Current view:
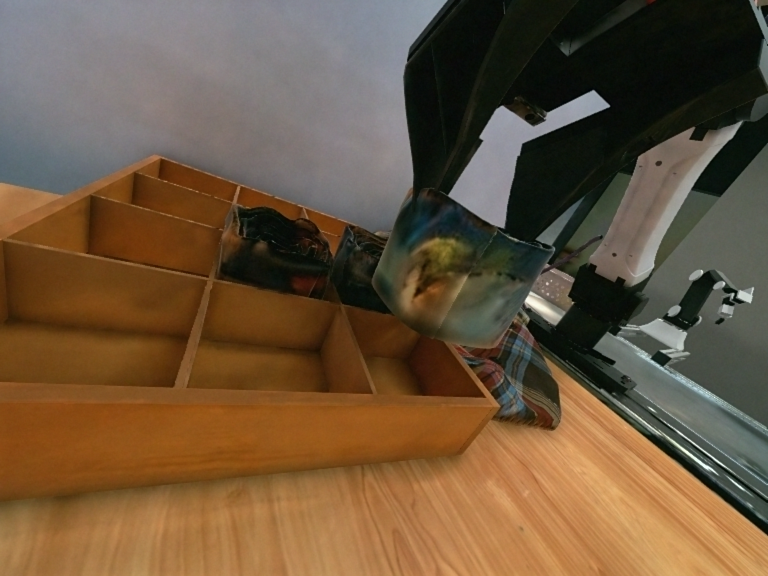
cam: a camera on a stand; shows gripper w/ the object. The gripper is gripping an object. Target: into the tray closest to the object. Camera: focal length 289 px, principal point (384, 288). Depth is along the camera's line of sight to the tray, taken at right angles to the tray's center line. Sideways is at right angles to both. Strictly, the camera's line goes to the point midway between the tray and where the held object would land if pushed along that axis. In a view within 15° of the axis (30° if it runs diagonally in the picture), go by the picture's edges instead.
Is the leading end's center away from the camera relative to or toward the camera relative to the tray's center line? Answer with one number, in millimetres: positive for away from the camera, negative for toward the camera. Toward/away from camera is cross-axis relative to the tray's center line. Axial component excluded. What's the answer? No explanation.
0
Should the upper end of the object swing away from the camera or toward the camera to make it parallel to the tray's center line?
toward
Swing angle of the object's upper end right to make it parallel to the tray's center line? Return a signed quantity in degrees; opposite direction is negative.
+3
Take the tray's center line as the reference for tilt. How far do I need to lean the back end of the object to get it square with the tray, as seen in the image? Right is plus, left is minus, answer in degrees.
3°
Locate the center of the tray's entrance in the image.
(410, 349)
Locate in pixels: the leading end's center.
(432, 308)
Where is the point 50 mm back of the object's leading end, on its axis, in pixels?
(468, 237)
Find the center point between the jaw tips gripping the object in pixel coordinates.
(480, 238)
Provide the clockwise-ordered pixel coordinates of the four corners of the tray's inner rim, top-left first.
(342, 305), (428, 322), (486, 398), (378, 395)
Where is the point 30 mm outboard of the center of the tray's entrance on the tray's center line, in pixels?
(430, 314)
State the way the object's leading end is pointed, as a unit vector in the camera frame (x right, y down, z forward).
[-0.38, 0.87, 0.32]
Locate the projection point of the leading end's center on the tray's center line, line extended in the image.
(433, 309)
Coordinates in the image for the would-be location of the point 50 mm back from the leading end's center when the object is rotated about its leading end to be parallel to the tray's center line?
(472, 239)
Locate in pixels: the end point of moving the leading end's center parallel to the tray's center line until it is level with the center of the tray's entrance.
(409, 348)
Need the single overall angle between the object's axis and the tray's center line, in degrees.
3°
